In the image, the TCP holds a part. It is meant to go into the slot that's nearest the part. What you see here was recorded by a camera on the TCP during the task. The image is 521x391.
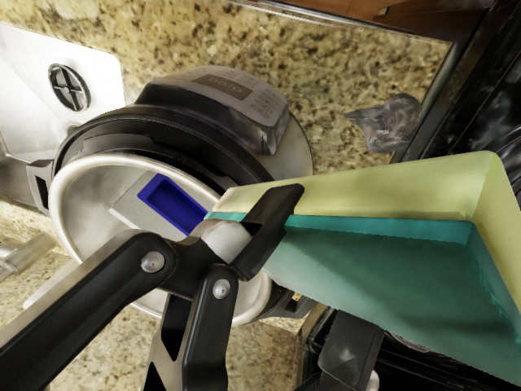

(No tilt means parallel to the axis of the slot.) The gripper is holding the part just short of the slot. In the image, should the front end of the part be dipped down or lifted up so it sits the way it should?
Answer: down

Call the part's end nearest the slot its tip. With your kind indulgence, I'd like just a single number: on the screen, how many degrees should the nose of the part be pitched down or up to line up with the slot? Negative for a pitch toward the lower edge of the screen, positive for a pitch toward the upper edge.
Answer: -4°

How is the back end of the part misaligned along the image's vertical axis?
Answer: Tilted down

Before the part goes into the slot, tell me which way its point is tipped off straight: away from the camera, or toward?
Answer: Away

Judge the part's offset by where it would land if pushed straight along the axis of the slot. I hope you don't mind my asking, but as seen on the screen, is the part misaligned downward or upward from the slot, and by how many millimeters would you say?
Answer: Downward, 22.4 mm

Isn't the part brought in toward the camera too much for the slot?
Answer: No

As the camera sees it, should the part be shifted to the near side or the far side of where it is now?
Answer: the near side
